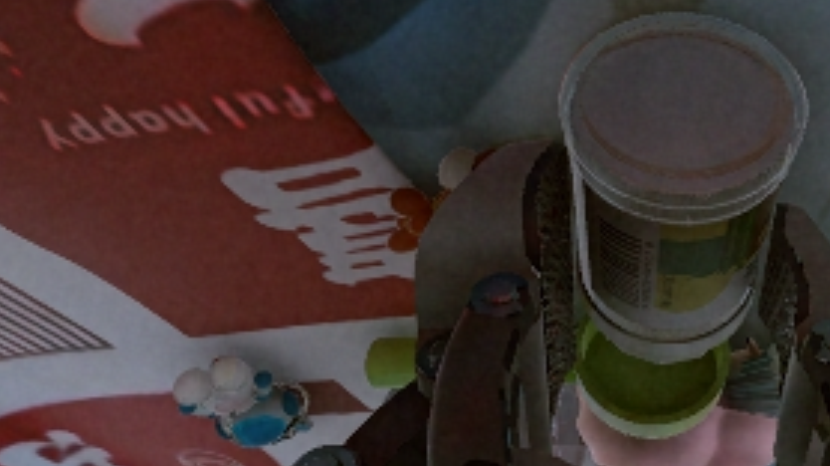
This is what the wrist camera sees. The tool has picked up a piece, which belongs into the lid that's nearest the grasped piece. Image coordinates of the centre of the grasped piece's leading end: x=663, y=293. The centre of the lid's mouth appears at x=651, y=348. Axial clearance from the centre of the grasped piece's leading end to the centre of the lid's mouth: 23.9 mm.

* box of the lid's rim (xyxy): [581, 289, 720, 415]
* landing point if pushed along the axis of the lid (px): x=658, y=341
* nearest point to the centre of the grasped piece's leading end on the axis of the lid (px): x=655, y=300
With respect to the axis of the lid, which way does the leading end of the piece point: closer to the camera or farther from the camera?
farther
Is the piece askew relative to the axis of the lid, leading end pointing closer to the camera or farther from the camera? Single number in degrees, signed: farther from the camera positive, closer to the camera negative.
6
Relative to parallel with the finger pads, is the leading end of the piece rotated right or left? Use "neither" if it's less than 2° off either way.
neither
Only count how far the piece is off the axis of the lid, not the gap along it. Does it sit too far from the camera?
Yes.
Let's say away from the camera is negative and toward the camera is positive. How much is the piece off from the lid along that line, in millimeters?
-2.3 mm
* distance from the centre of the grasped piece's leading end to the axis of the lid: 0.0030 m
